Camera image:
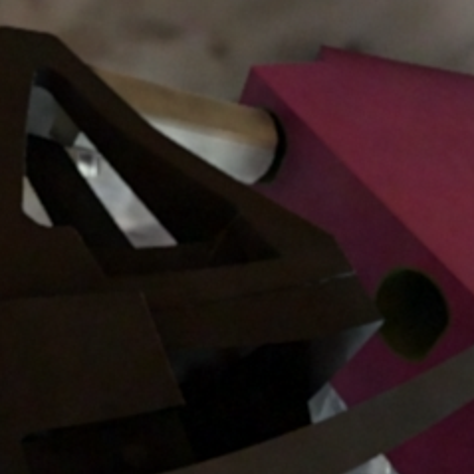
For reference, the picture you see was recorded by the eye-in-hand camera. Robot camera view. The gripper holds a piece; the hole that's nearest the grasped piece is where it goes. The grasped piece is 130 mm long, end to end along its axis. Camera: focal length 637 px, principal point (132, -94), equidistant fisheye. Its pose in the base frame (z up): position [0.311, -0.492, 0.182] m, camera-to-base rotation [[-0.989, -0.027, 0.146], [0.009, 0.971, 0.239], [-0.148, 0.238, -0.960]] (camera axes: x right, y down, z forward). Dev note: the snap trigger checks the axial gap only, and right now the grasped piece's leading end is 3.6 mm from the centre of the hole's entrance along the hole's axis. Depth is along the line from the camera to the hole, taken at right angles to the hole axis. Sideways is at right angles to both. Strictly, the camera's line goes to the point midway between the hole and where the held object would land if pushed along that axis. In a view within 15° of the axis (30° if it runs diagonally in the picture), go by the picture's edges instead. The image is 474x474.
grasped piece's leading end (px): (256, 147)
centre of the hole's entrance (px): (262, 146)
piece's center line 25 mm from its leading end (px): (173, 129)
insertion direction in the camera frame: [0.91, 0.10, 0.40]
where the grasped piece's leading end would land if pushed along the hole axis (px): (267, 146)
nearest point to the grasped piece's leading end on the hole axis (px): (251, 147)
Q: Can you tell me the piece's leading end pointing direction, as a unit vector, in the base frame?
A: [-0.85, 0.41, -0.34]
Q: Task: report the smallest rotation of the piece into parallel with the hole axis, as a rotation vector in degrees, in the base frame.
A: [-8, -8, 10]
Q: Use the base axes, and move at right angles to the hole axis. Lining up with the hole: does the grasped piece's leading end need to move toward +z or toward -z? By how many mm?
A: 1.5 mm -z
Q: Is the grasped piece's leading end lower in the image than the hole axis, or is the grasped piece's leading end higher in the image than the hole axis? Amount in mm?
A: 0.3 mm lower
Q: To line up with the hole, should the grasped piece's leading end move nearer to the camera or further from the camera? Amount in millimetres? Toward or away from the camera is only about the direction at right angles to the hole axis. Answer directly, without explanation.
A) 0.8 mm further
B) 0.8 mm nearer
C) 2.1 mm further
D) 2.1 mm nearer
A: C
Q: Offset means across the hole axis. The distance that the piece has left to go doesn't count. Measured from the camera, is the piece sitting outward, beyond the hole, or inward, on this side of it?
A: Inward
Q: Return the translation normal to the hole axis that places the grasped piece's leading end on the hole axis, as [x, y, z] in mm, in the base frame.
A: [1.1, 0.9, -1.5]
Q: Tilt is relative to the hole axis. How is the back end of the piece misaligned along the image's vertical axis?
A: Tilted up
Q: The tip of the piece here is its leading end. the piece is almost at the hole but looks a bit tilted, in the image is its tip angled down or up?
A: its tip is angled down.
